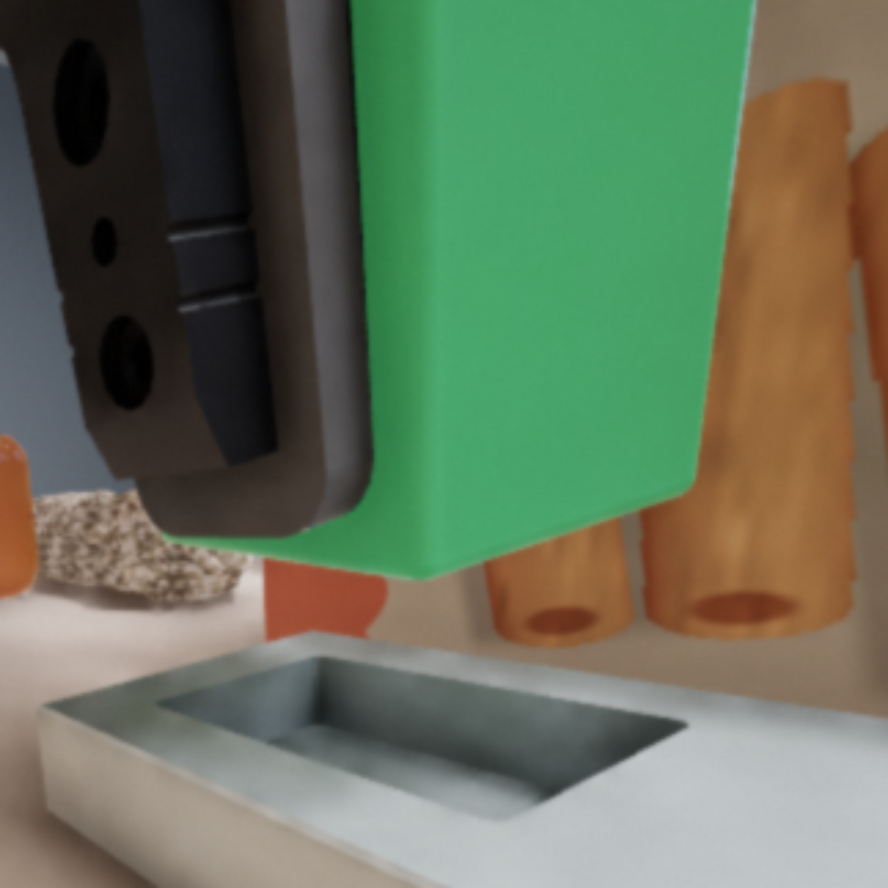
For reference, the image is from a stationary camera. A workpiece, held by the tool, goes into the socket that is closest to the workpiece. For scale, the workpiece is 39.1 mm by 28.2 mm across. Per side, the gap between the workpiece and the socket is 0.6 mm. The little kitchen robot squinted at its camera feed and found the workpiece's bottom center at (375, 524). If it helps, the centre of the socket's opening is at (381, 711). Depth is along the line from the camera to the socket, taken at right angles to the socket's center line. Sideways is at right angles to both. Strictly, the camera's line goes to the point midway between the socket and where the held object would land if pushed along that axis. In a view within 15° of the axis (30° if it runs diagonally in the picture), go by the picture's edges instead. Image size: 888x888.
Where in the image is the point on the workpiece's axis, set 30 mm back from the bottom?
(362, 177)

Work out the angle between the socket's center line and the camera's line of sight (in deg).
71°

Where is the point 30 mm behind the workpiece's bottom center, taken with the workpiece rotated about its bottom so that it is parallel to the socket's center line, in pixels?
(387, 179)

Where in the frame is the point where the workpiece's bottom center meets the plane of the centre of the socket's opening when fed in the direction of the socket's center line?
(368, 701)

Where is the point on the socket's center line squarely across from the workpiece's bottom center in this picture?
(389, 527)

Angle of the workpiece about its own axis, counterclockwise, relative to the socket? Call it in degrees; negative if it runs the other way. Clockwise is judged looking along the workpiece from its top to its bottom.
-10

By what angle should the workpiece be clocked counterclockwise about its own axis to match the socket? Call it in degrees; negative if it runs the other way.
+10

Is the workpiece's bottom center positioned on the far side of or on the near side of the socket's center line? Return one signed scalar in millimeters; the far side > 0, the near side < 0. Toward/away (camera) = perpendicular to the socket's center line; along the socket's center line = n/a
+3.2

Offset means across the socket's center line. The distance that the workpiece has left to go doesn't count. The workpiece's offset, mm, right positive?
-1.3 mm

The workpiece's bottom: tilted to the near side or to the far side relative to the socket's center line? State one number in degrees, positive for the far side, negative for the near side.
+6

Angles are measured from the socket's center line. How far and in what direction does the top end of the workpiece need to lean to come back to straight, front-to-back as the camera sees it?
6° away from the camera

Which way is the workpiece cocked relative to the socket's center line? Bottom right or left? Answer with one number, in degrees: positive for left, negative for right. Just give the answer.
-4

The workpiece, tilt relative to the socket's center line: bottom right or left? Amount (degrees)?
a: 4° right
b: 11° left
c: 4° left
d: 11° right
a
